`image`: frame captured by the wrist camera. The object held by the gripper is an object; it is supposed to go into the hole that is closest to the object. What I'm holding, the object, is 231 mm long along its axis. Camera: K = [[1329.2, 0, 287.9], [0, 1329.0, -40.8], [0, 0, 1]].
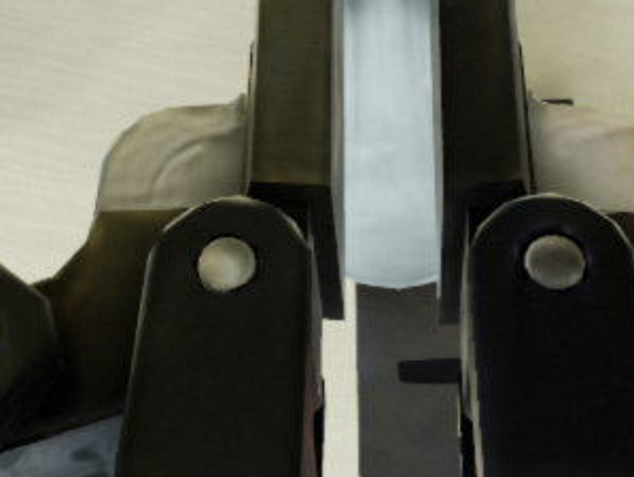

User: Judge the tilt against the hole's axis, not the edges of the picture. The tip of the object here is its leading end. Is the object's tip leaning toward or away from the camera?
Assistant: It's leaning toward the camera.
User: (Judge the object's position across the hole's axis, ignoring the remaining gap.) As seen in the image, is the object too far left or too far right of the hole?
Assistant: Too far left
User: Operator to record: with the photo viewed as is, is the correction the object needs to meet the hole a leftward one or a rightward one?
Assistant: Rightward
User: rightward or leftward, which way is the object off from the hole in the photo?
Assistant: leftward
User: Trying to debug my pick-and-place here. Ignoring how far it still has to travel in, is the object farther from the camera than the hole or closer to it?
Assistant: Farther
